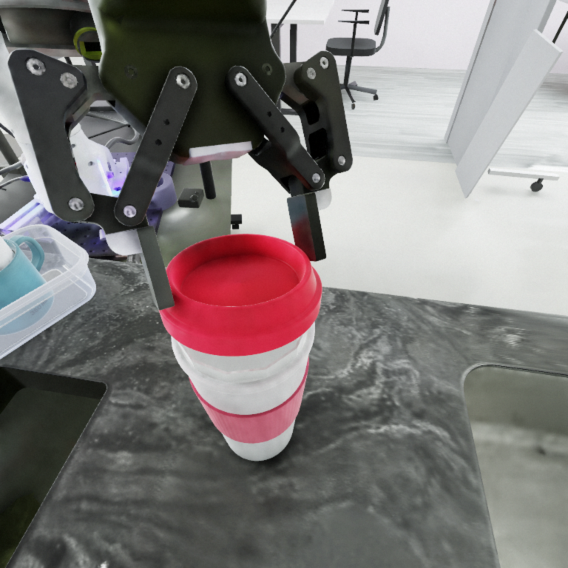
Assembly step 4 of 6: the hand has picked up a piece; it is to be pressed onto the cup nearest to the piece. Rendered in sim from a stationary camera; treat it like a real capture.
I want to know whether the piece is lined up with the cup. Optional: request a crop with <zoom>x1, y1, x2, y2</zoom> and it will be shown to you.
<zoom>130, 170, 360, 400</zoom>
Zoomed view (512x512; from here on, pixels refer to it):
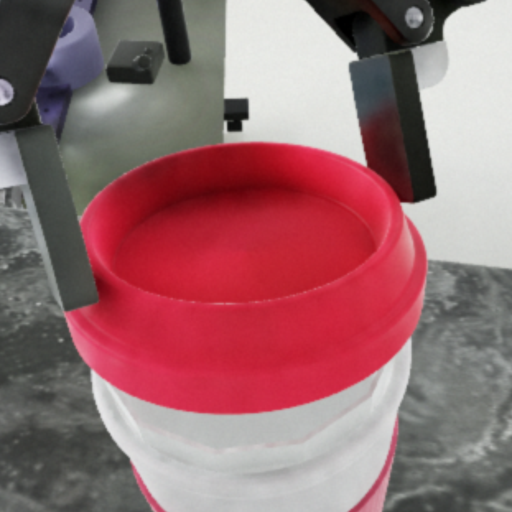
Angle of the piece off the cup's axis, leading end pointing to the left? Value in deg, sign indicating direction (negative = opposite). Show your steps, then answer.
Leading end at (249, 286)
20 mm back along its center line: (244, 221)
If it were straight, that would be at (241, 232)
The difference has a component of 3.9 px to the right
At about 4.15 px/mm, that's 3.9 / 4.15 = 0.9 mm
Its top leans asin(0.9 / 20) = 3° that way, so its leading end points to the left
Final answer: +3
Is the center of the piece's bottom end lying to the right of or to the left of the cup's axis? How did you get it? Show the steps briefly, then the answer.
Leading end at (249, 286), cup at (249, 320)
Gap along the axis ≈ 14.5 mm
Pushed straight on, it lands at (254, 321)
Its miss has a component of 4.4 px to the right
Scale that way ≈ 3.68 px/mm
Offset = 4.4 / 3.68 = 1.2 mm
Final answer: right
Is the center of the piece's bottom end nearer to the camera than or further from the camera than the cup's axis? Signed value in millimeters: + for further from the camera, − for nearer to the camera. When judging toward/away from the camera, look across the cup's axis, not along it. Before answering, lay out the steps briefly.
Leading end at (249, 286), cup at (249, 320)
Gap along the axis ≈ 14.5 mm
Pushed straight on, it lands at (254, 321)
Its miss has a component of 2.2 px nearer to the camera
Scale that way ≈ 2.83 px/mm
Offset = 2.2 / 2.83 = 0.8 mm
Final answer: -0.8
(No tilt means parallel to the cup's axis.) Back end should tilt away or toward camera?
toward
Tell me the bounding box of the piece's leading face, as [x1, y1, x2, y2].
[69, 199, 423, 415]
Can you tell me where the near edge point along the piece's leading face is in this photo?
(270, 412)
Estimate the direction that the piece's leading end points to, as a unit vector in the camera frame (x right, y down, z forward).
[0.00, 0.83, 0.56]
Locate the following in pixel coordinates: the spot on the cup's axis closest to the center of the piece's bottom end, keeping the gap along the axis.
(244, 285)
